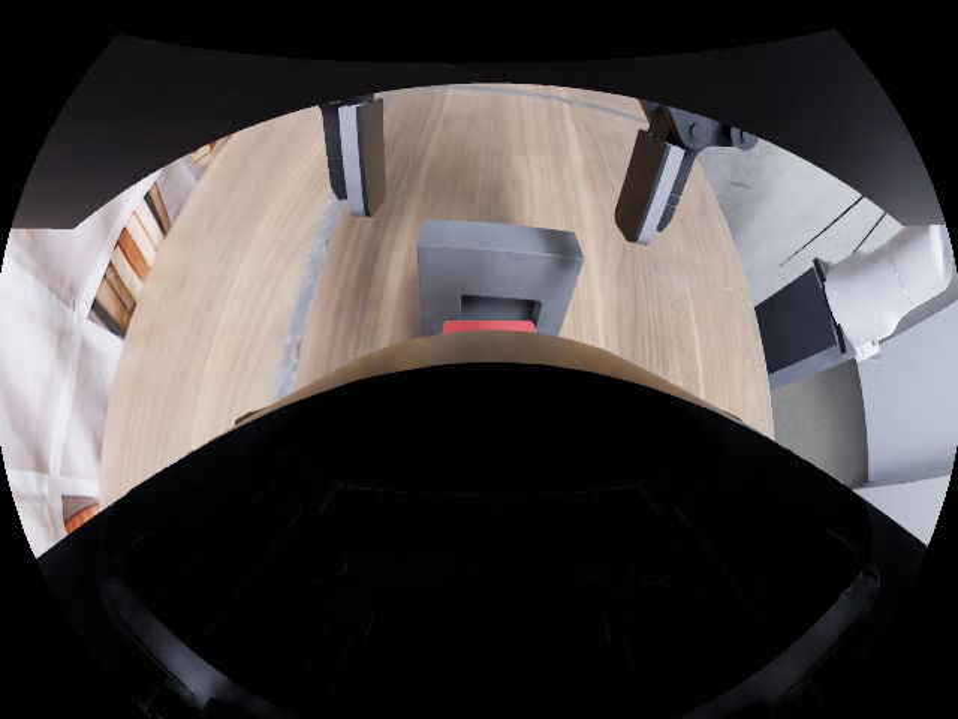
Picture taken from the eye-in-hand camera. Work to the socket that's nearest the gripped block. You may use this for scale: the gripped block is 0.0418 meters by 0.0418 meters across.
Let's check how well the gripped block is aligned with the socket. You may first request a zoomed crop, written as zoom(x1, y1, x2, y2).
zoom(390, 200, 590, 400)
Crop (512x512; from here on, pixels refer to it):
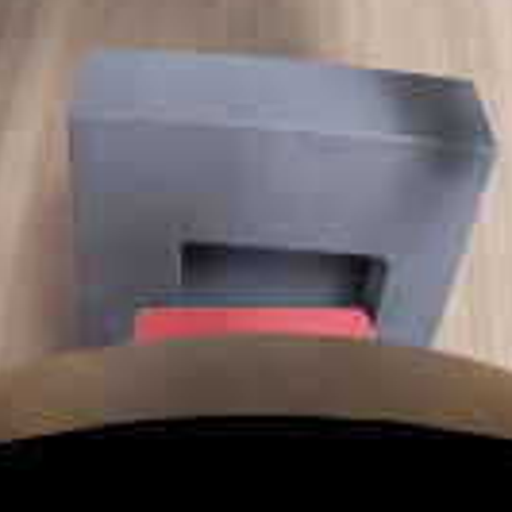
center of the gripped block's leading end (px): (252,372)
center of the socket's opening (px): (274,323)
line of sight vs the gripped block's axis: 53°
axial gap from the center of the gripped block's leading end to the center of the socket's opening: 25.7 mm
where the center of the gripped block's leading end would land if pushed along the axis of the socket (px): (253,282)
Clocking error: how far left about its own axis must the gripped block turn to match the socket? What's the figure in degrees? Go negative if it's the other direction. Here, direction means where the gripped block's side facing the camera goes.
-4
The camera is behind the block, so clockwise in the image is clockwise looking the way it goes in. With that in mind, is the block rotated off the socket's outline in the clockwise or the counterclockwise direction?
It's rotated off in the counterclockwise direction.
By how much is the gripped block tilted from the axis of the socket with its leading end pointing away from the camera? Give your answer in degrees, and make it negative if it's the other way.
-4
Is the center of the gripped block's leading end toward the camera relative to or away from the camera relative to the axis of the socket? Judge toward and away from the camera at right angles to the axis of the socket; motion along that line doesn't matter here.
toward
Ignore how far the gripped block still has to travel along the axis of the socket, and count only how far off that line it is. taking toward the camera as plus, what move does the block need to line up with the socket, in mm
-12.8 mm
